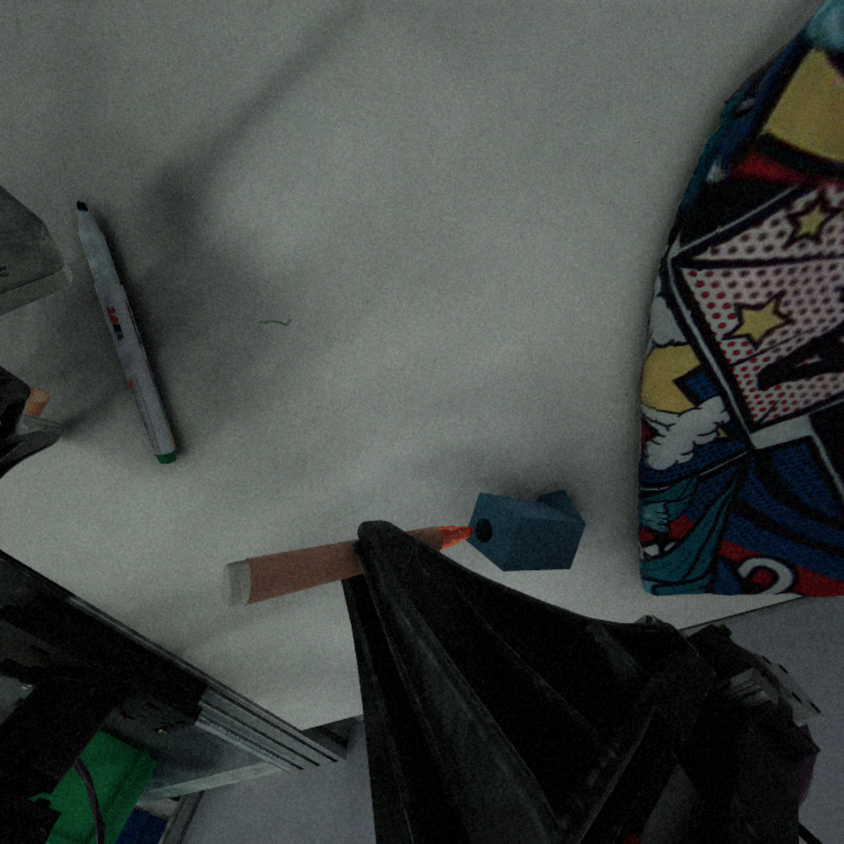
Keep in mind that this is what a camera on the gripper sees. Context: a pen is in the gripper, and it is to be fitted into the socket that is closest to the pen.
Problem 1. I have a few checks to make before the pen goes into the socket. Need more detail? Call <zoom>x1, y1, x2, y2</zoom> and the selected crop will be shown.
<zoom>400, 460, 520, 580</zoom>
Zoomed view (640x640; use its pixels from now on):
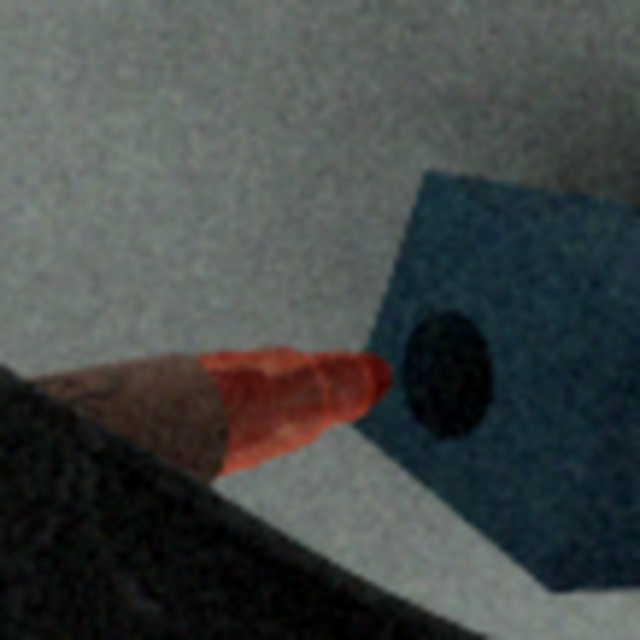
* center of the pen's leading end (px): (388, 373)
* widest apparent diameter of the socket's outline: 131 px
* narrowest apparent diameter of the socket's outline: 91 px
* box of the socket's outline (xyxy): [401, 309, 493, 441]
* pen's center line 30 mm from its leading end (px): (153, 425)
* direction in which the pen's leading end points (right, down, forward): [0.74, 0.10, 0.66]
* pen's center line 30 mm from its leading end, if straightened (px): (128, 355)
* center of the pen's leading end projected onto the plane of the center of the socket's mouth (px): (447, 377)
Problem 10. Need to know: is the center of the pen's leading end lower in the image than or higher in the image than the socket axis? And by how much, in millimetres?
0 mm
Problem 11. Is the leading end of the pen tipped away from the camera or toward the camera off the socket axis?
away
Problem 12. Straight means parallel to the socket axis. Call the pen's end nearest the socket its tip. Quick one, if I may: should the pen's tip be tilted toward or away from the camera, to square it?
Toward
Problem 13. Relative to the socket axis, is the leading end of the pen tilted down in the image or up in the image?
up
